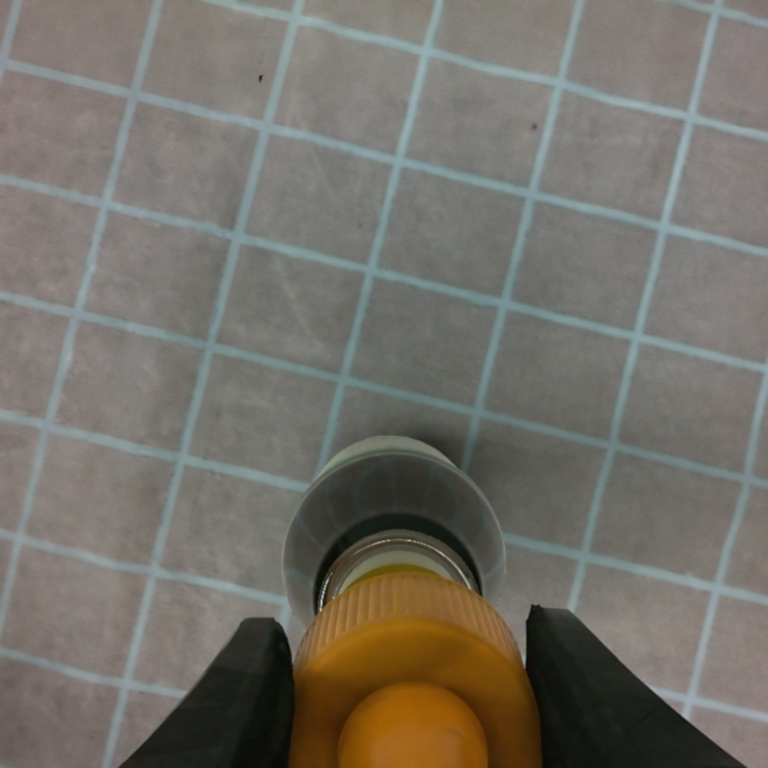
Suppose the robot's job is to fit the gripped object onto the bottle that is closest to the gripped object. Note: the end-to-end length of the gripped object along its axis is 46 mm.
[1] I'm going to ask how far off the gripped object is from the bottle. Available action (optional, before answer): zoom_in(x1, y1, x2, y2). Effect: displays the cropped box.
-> zoom_in(230, 368, 630, 768)
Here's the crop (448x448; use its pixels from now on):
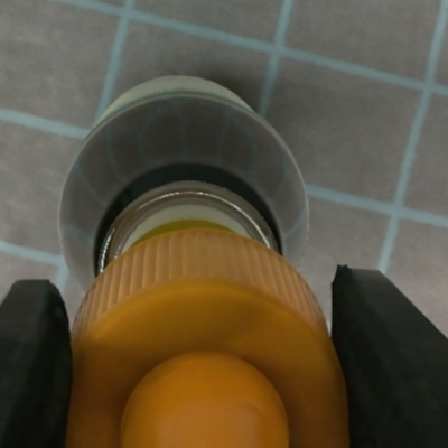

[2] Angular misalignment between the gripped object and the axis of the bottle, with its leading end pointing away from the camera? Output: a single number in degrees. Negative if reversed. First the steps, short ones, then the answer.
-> If it were straight, the gripped object would be seen about 18° from end-on
It's seen about 22° from end-on
Its tail end leans 22 - 18 = 4° away from the camera, so its leading end points towards the camera
Answer: -4

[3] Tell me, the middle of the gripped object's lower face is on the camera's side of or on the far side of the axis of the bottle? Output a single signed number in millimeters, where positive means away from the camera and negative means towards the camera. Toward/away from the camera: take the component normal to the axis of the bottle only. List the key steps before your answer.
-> Leading end at [199, 356], bottle at [191, 302]
Gap along the axis ≈ 32.6 mm
Pushed straight on, it lands at [192, 285]
Its miss has a component of 16.6 px towards the camera
Scale that way ≈ 6.57 px/mm
Offset = 16.6 / 6.57 = 2.5 mm
Answer: -2.5

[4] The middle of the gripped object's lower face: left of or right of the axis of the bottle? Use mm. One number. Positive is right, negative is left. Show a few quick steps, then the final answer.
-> Leading end at [199, 356], bottle at [191, 302]
Gap along the axis ≈ 32.6 mm
Pushed straight on, it lands at [192, 285]
Its miss has a component of 2.5 px right
Scale that way ≈ 6.55 px/mm
Offset = 2.5 / 6.55 = 0.4 mm
Answer: 0.4
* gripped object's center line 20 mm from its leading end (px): [206, 435]
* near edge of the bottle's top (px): [183, 218]
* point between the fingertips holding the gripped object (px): [199, 341]
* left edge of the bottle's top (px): [108, 310]
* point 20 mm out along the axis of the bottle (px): [195, 344]
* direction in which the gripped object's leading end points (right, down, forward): [-0.01, -0.04, 1.00]
